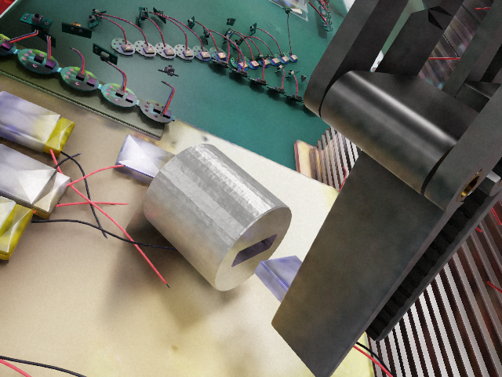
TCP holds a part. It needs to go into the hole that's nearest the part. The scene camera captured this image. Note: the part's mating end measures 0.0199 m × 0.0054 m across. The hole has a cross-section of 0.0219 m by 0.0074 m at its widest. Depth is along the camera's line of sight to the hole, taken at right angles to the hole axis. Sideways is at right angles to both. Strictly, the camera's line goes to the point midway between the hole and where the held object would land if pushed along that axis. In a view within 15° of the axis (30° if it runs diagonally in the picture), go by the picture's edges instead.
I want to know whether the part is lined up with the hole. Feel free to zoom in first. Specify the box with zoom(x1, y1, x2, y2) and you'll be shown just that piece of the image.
zoom(170, 117, 430, 377)
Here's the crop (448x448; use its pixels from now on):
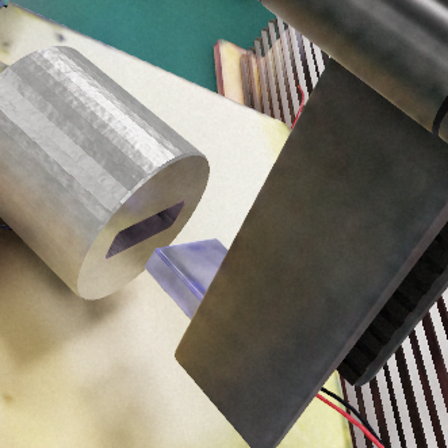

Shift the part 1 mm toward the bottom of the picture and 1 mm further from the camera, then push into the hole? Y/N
No. Swing the part's tail end 4 degrees toward the top of the picture and 6 degrees further from the camera, pivoting on its leading end. Twist it 11 degrees anticlockwise, as seen from its tail end. Then make that move, and push it straight in.
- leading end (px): (179,250)
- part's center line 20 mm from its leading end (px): (252,327)
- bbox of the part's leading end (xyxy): [140, 234, 216, 267]
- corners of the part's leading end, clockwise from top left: (154,245), (216,234), (202,255), (140,267)
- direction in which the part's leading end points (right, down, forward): [-0.61, -0.60, 0.51]
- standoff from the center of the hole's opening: 8 mm
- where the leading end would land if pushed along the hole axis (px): (149,223)
